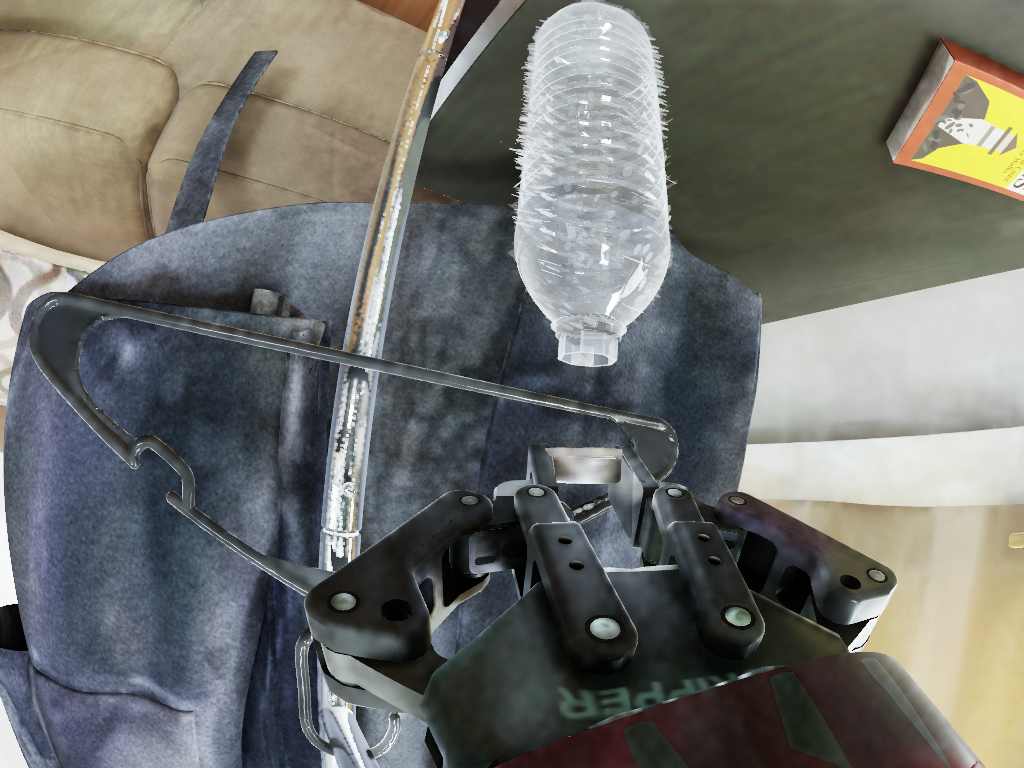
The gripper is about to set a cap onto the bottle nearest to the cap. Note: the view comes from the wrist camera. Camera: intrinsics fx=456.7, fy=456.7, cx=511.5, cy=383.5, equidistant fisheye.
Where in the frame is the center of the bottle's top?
(587, 359)
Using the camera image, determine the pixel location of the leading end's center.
(582, 449)
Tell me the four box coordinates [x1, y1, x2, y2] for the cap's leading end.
[543, 447, 622, 451]
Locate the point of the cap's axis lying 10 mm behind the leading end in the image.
(582, 477)
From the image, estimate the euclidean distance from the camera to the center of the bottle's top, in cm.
17.5 cm
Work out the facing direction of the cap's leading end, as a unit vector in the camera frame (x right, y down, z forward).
[0.03, -0.98, 0.19]
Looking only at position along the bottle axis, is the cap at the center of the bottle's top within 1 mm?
no
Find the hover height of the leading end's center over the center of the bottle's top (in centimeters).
3.43
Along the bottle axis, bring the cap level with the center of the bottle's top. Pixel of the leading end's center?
(589, 356)
